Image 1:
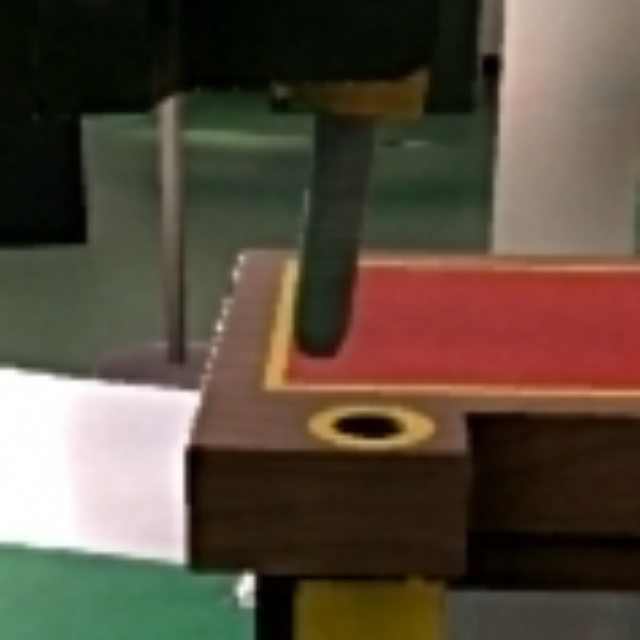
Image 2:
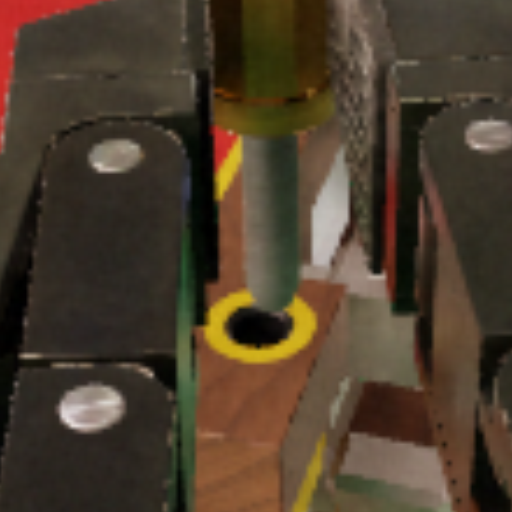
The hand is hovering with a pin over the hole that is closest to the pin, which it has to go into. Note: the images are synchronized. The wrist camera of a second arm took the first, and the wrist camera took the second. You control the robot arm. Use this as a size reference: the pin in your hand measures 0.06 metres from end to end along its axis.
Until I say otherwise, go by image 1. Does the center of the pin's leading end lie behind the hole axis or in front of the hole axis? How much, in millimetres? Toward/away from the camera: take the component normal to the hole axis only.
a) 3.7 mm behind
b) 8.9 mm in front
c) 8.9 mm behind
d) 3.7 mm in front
d

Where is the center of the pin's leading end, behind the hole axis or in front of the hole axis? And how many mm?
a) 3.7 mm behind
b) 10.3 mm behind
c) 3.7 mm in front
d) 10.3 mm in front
c

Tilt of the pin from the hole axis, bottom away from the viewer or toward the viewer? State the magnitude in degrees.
1.4 degrees toward

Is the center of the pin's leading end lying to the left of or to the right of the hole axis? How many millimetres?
5.8 mm left

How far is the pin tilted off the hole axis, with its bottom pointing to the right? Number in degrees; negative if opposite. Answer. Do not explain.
-6.5

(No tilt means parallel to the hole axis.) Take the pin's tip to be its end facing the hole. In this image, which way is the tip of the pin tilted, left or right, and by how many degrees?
Left, 6.5 degrees
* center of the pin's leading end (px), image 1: (316, 354)
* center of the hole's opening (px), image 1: (371, 425)
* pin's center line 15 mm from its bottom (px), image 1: (336, 203)
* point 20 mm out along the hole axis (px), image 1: (377, 232)
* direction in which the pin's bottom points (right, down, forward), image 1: [-0.12, 0.89, 0.43]
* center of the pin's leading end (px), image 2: (273, 303)
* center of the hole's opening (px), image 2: (259, 324)
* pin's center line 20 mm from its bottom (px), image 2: (269, 142)
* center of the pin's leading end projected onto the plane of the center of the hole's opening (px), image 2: (275, 362)
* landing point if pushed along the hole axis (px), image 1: (315, 436)

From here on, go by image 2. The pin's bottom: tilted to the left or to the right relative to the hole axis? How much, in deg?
0.7 degrees left
